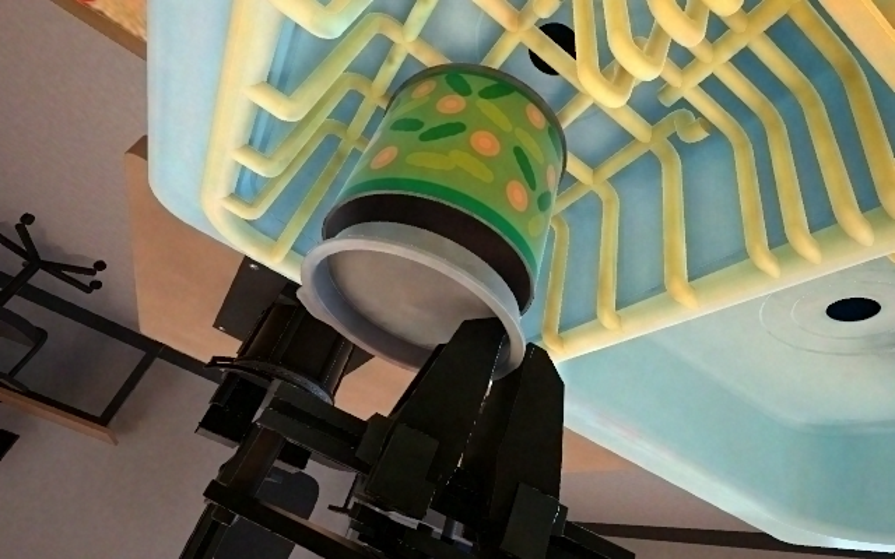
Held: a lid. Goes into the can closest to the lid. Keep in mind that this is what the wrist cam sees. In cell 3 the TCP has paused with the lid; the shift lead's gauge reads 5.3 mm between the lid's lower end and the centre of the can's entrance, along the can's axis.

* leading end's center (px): (421, 294)
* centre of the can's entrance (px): (425, 271)
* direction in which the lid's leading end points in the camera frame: [0.33, -0.76, 0.56]
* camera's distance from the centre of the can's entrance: 13.5 cm
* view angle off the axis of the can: 57 degrees
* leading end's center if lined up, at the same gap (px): (419, 286)
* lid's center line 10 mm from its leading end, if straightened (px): (410, 323)
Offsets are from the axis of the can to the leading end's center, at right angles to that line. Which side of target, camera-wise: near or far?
Far.
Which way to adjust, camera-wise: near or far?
Near.
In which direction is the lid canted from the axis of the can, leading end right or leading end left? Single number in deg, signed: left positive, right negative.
-3
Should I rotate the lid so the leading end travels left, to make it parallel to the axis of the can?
yes
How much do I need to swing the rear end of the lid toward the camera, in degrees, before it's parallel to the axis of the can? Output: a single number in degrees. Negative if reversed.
-1
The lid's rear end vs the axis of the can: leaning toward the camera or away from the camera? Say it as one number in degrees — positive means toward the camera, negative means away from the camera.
1
